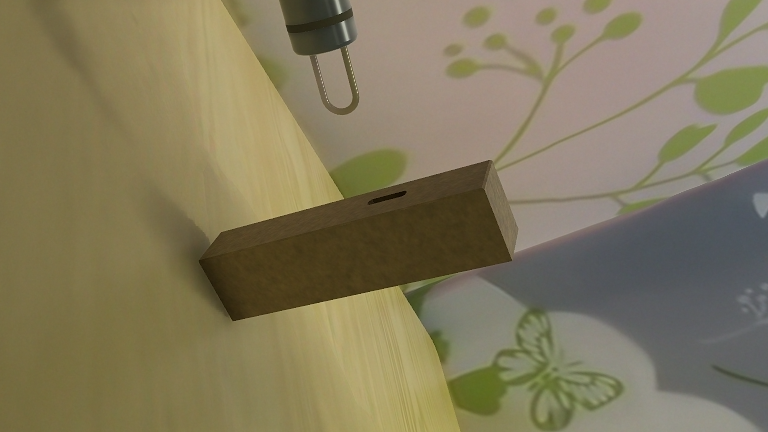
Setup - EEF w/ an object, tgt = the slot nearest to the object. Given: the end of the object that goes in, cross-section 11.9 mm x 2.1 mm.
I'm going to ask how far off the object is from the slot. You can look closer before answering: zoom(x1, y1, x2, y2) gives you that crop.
zoom(190, 0, 450, 260)
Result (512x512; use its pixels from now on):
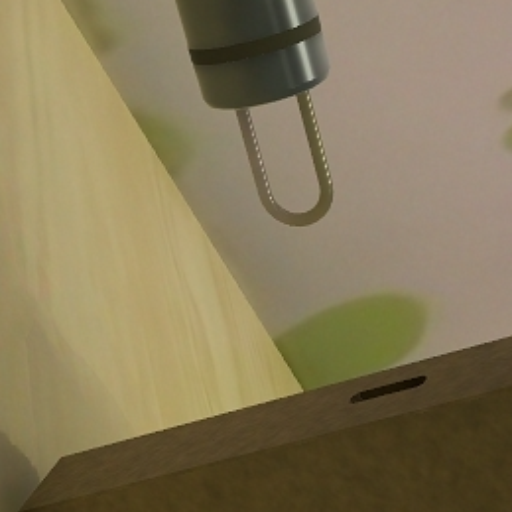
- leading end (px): (305,226)
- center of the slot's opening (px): (387,389)
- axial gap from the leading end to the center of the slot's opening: 30 mm
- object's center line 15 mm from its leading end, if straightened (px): (264,134)
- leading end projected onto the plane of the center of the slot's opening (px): (381,395)
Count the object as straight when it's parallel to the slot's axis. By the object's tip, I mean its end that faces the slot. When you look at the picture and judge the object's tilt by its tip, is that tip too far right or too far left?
The tip is too far left.
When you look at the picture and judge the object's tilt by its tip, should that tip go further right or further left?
The tip should go further right.
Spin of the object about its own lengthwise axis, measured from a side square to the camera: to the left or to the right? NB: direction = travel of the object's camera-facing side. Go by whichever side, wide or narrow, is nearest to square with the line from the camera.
left
